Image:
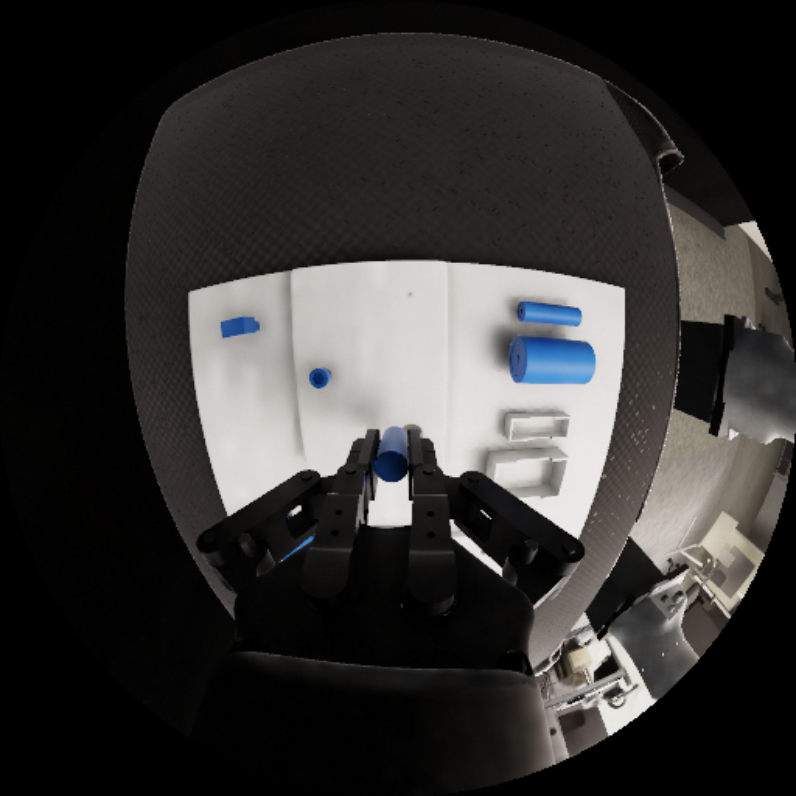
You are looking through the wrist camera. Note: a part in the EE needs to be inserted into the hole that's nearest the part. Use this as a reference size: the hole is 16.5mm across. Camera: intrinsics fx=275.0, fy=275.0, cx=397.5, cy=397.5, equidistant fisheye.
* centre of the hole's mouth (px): (411, 435)
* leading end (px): (394, 438)
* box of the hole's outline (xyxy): [399, 424, 423, 446]
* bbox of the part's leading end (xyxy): [382, 426, 407, 450]
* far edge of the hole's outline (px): (410, 446)
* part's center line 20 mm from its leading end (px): (393, 448)
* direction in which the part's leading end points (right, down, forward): [0.02, -0.14, 0.99]
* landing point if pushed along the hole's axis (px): (395, 428)
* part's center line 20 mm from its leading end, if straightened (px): (393, 451)

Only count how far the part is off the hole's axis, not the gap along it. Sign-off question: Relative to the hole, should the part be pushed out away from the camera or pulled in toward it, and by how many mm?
Out away from the camera, 5 mm

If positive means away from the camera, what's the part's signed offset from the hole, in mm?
-5 mm

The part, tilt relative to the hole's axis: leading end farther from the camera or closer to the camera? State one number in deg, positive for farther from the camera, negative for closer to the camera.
+6.5

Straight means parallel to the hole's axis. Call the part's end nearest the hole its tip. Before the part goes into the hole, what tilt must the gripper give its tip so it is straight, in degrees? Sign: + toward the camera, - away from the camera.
+6.5°

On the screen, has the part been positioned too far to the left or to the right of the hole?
It has been positioned too far to the left.

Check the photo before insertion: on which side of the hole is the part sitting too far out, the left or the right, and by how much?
The left, 11 mm
